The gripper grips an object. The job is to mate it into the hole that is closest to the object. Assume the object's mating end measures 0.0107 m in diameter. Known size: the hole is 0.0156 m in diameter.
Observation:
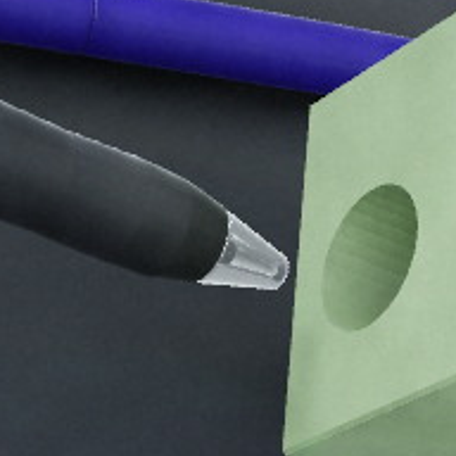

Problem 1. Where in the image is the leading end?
(279, 273)

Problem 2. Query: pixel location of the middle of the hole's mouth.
(368, 257)

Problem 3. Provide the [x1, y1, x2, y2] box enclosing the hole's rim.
[321, 183, 418, 331]

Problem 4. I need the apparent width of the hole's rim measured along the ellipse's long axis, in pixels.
156

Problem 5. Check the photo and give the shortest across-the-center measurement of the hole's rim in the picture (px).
82

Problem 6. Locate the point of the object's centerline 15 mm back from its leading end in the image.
(154, 223)

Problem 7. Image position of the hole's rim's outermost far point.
(330, 243)

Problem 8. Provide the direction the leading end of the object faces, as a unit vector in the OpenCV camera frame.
[0.77, 0.33, 0.55]

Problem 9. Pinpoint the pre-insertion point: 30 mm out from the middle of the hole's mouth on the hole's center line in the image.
(109, 153)

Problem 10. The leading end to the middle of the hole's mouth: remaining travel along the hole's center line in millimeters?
5.2 mm

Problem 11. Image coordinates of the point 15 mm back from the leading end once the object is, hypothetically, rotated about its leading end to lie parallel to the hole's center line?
(153, 225)

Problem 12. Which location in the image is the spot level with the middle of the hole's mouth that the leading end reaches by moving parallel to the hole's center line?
(320, 289)

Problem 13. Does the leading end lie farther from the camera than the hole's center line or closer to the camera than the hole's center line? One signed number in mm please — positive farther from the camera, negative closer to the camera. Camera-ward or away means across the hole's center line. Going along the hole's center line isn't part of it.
+6.4

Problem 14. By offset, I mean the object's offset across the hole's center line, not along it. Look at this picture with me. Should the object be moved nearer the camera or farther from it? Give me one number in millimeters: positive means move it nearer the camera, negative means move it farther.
+6.4 mm

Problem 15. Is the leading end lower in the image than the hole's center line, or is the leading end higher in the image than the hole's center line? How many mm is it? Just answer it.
4.8 mm lower

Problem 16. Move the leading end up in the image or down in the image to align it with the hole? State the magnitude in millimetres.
4.8 mm up

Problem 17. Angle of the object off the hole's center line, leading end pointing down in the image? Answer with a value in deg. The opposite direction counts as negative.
+1

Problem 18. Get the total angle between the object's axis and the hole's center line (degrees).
1
